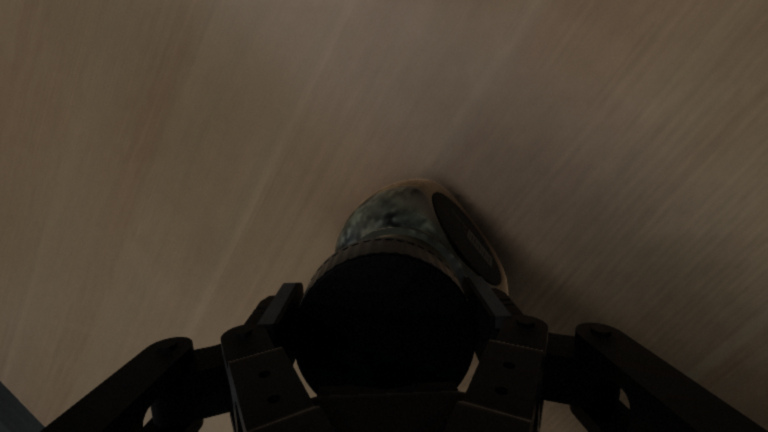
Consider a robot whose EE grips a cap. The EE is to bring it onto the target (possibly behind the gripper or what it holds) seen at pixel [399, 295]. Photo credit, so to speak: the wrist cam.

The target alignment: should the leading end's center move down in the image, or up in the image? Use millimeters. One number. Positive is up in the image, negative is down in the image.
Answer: -0.1

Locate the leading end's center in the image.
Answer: [384, 315]

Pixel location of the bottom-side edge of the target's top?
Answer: [399, 359]

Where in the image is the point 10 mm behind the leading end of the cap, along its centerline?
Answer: [384, 327]

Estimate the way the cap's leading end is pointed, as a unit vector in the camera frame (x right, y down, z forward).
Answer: [-0.02, -0.18, 0.98]

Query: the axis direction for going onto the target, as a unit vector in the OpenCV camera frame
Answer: [0.32, -0.18, 0.93]

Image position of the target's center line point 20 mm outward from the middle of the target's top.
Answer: [385, 314]

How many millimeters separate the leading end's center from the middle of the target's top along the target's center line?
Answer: 21.7 mm

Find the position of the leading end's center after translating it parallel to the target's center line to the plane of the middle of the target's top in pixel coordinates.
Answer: [399, 295]
